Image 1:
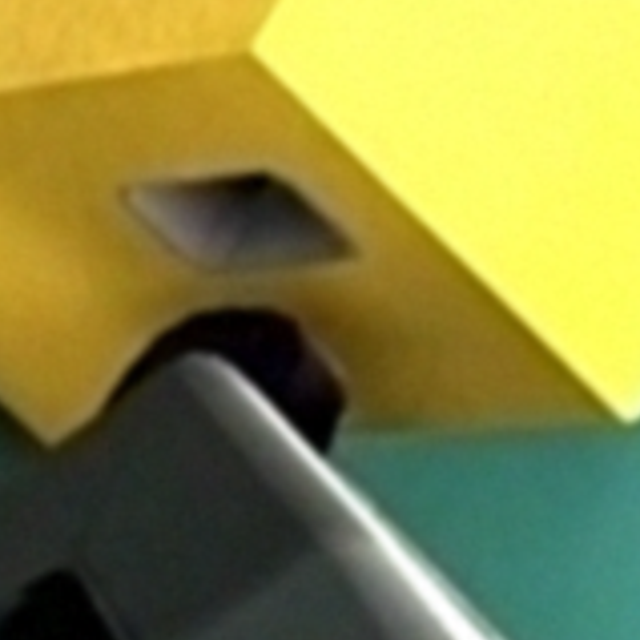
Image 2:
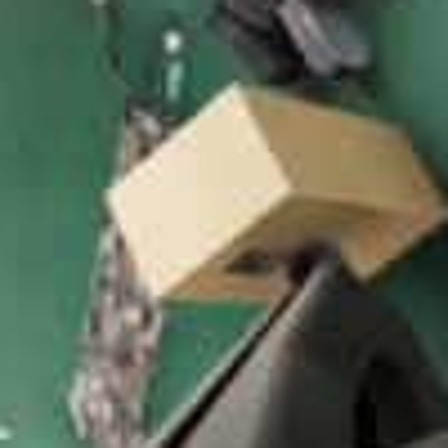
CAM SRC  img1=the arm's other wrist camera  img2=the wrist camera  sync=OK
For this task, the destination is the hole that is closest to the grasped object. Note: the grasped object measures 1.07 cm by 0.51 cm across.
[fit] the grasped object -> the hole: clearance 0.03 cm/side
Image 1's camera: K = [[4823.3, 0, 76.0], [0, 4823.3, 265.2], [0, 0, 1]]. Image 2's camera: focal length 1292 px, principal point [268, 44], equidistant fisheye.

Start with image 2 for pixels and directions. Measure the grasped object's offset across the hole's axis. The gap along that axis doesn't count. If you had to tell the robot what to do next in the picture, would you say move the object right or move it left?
I'd say move it left.

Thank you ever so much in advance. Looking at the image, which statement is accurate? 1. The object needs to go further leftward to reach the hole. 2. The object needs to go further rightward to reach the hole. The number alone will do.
1

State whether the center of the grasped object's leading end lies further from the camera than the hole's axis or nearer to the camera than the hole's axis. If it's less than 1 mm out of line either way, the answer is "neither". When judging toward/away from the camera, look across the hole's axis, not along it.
neither

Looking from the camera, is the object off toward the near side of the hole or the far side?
Near side

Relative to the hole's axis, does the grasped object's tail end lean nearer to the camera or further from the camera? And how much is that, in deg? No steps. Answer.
Further, 3 deg

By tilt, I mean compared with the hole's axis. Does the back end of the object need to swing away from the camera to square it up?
No

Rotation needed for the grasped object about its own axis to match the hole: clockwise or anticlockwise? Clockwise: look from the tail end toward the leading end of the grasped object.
Anticlockwise

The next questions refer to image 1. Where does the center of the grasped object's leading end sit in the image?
[280, 330]

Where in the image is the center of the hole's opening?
[237, 222]

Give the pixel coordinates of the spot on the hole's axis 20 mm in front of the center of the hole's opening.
[12, 597]

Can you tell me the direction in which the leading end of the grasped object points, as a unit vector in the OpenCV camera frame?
[0.53, -0.77, 0.37]

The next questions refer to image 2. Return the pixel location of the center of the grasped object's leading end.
[305, 246]

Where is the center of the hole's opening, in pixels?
[260, 262]

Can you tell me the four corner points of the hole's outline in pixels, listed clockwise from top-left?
[220, 272], [250, 248], [299, 253], [269, 276]

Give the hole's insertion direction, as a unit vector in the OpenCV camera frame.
[-0.43, -0.77, 0.48]

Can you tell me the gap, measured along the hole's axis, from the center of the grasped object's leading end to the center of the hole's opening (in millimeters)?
1.1 mm

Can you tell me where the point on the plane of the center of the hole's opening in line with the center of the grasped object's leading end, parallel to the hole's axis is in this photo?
[301, 239]

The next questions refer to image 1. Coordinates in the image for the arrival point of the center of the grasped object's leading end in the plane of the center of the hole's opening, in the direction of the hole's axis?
[292, 310]
